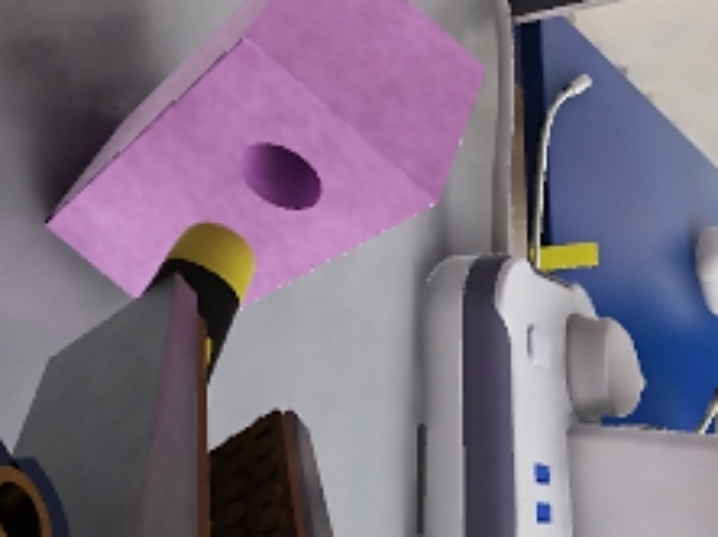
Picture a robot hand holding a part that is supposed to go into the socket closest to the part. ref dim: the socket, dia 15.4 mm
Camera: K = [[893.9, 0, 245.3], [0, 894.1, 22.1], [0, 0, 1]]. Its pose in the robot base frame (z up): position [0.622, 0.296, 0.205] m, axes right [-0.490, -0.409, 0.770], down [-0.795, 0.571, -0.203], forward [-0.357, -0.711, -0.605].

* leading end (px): (226, 237)
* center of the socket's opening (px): (279, 177)
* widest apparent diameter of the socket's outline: 91 px
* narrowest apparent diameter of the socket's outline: 56 px
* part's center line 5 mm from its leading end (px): (212, 262)
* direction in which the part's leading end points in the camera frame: [0.41, -0.66, 0.63]
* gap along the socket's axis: 14.2 mm
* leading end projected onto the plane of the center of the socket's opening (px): (261, 175)
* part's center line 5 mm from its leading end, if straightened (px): (212, 260)
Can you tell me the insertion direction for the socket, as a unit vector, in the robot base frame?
[0.00, -1.00, 0.00]
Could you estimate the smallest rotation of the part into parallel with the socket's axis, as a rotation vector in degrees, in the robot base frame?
[4, 0, -5]
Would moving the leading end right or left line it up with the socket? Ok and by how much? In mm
right, 2.9 mm
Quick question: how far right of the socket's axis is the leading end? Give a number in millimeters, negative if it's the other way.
-2.9
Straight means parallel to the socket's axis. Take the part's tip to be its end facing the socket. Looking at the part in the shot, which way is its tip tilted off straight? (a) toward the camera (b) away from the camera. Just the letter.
a
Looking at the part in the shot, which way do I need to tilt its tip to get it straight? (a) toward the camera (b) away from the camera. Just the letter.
b
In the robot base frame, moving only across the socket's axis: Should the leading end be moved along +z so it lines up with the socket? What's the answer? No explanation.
yes
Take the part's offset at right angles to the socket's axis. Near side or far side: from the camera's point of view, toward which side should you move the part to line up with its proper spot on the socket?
Near side
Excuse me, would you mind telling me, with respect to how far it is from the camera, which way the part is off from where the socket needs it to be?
Too far from the camera
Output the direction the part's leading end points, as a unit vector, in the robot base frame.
[0.09, -0.99, 0.07]
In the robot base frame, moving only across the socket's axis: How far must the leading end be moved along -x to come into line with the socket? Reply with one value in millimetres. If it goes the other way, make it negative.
0.8
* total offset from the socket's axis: 3.6 mm
